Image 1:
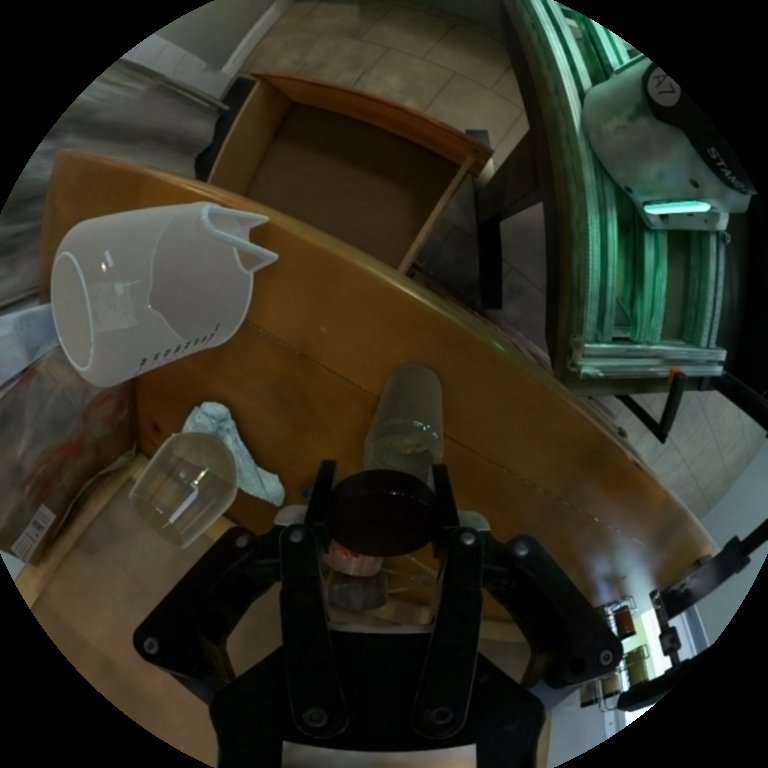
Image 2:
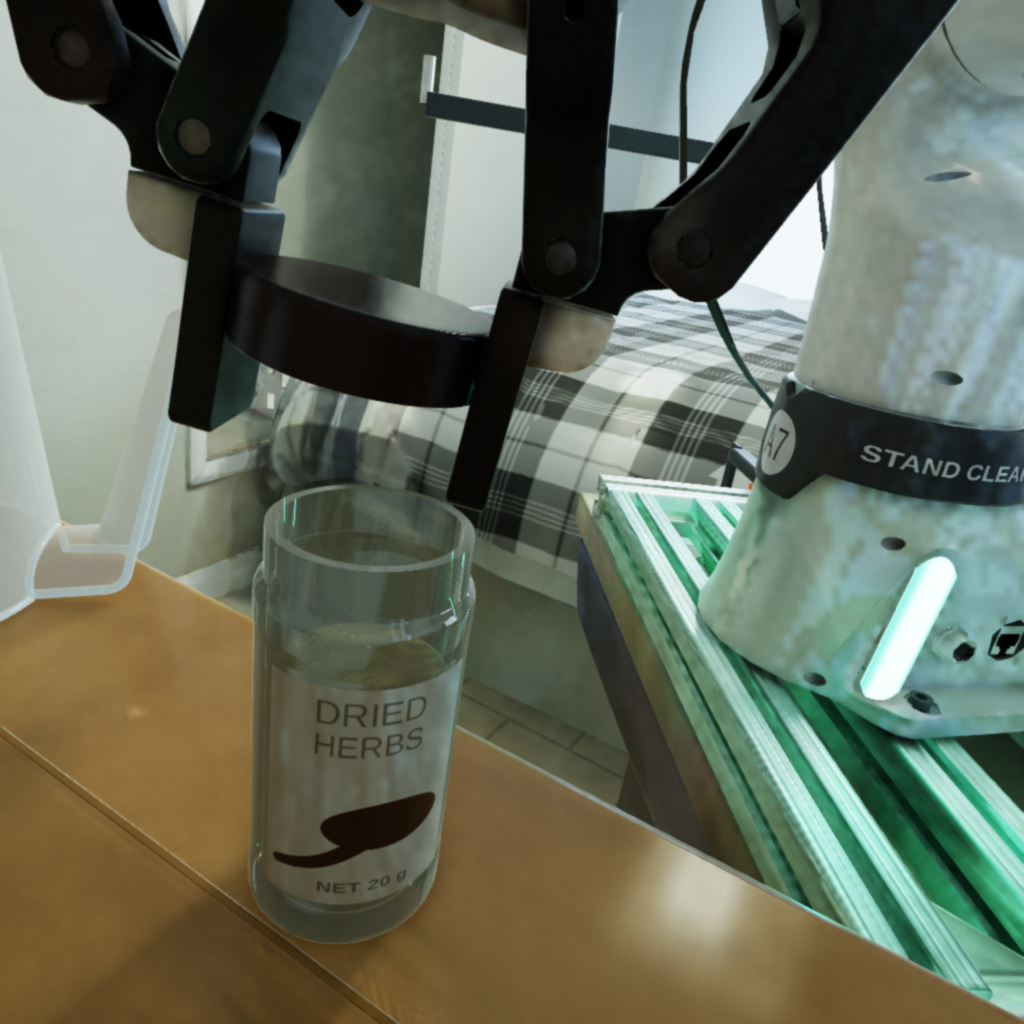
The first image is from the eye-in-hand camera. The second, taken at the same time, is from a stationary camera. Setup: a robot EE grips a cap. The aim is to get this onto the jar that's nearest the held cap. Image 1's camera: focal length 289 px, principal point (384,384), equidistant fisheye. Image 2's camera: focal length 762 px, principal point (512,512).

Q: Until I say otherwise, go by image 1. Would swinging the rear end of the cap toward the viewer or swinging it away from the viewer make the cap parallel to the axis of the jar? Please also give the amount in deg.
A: 1 deg away
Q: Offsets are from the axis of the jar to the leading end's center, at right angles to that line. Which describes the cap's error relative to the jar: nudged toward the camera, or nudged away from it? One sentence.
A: It's nudged toward the camera.
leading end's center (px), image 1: (382,507)
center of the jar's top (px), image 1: (401,466)
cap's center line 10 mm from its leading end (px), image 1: (382,526)
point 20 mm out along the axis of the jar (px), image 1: (396,496)
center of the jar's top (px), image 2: (372,523)
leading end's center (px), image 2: (360,361)
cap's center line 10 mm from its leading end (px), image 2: (372,304)
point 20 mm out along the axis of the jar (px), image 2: (381,419)
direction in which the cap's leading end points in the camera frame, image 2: [-0.28, 0.89, 0.37]
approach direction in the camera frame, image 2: [-0.15, 0.91, 0.38]
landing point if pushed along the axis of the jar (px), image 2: (349,514)
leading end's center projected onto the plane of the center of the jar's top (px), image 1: (391,462)
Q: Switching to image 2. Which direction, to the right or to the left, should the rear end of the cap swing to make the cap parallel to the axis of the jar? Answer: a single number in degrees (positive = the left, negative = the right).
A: 8
